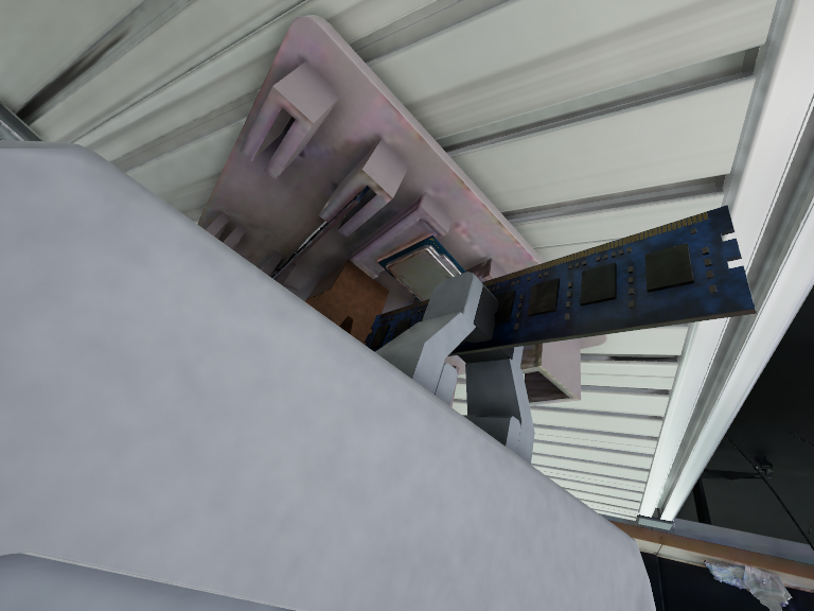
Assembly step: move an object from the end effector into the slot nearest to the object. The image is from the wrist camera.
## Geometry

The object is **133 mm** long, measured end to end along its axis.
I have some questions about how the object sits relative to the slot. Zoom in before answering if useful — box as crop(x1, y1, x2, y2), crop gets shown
crop(260, 100, 580, 420)
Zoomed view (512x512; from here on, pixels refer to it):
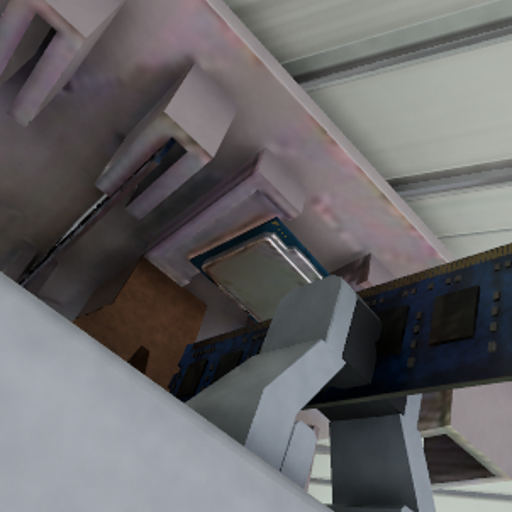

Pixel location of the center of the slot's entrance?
(125, 391)

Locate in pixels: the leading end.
(170, 386)

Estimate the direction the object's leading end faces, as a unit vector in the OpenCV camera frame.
[-0.66, 0.21, 0.72]

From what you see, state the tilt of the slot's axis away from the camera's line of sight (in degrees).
33 degrees

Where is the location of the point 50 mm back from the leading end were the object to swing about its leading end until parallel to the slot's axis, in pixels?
(288, 337)

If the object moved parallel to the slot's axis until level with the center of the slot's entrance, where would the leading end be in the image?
(136, 399)

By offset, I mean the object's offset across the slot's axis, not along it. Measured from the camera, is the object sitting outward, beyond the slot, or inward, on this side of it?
Outward

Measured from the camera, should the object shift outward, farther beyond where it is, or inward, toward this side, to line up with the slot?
Inward

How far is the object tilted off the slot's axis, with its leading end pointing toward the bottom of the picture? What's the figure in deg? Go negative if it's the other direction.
-5

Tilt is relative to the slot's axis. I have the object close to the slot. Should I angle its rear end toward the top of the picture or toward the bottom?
Top

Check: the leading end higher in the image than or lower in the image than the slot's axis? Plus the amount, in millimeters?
Lower, 4 mm

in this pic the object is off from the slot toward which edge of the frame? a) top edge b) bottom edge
b

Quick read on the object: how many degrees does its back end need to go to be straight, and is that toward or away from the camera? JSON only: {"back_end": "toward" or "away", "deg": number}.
{"back_end": "away", "deg": 2}

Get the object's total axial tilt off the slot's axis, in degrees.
6 degrees
